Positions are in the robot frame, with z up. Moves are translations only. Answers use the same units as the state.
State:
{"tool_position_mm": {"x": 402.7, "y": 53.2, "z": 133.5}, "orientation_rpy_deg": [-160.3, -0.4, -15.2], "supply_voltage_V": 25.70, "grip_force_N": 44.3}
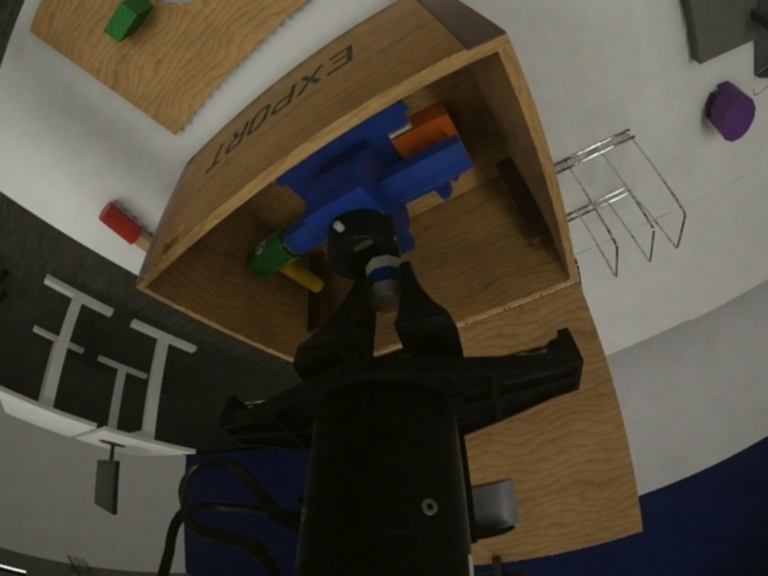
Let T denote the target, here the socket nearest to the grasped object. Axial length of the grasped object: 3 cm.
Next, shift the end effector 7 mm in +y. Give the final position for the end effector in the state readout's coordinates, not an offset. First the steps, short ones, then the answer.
Now at {"x": 402.7, "y": 53.2, "z": 133.5}
Move by {"x": 0.0, "y": 7.0, "z": 0.0}
x: 402.7 + 0.0 = 402.7
y: 53.2 + 7.0 = 60.2
z: 133.5 + 0.0 = 133.5
Final answer: {"x": 402.7, "y": 60.2, "z": 133.5}

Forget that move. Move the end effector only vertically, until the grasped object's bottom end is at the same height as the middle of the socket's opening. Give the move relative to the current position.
{"x": 0.0, "y": 0.0, "z": -0.7}
